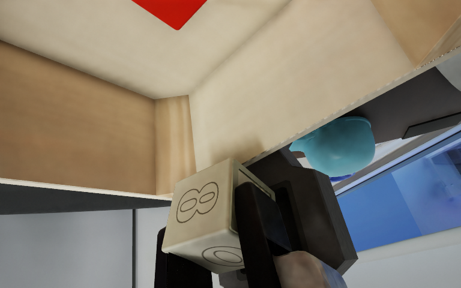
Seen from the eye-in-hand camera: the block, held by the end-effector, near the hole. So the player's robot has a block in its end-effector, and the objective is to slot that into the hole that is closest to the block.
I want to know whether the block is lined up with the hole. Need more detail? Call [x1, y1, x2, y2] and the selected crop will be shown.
[170, 108, 350, 288]
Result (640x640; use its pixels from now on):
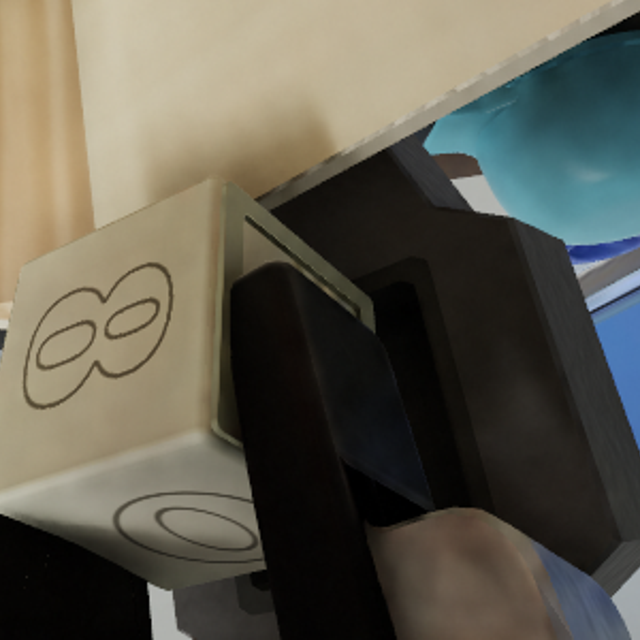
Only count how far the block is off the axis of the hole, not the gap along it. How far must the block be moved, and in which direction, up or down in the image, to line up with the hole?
1.1 mm up
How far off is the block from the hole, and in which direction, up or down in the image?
1.1 mm down
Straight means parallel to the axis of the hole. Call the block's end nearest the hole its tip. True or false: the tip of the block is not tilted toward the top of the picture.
True
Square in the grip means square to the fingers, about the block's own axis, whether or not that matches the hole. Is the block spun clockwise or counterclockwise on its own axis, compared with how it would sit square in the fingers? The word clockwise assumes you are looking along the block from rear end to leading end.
Clockwise
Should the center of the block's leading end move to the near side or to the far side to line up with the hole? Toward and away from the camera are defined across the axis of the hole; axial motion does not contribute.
Far side
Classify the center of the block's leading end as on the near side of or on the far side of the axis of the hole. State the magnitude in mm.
Near side, 2.0 mm
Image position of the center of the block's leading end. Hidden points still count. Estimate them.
[271, 442]
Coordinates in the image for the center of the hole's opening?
[331, 436]
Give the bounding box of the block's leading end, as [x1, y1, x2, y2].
[161, 297, 400, 595]
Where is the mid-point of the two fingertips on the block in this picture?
[162, 377]
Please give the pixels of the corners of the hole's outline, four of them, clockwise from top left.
[213, 354], [411, 276], [485, 544], [252, 593]
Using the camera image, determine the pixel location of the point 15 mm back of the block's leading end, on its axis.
[191, 390]
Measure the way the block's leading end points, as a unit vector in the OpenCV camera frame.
[0.60, 0.56, 0.57]
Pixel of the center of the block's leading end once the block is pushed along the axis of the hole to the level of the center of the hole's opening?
[344, 446]
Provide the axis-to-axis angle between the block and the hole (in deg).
19°
